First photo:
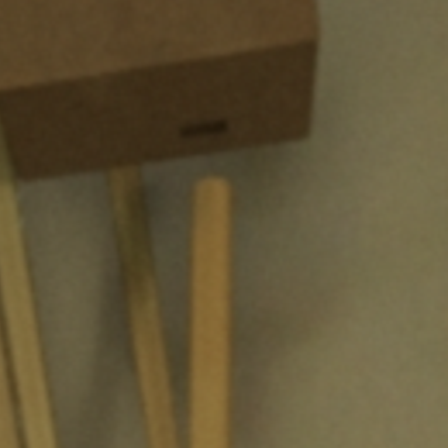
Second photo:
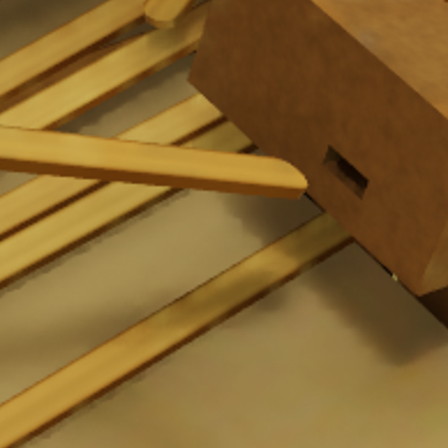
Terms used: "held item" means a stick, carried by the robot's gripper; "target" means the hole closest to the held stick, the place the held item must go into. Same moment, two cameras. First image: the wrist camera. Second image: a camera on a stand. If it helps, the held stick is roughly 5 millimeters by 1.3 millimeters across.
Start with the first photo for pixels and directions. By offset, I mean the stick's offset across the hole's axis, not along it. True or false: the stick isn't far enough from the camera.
True

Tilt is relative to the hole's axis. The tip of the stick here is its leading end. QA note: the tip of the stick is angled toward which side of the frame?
Right

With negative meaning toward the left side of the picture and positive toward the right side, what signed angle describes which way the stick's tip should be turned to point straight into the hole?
-6°

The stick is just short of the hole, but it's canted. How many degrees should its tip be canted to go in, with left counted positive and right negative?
+6°

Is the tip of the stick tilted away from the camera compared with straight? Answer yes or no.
yes

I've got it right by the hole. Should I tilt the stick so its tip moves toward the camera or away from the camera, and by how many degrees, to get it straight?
Tip toward the camera, 16°
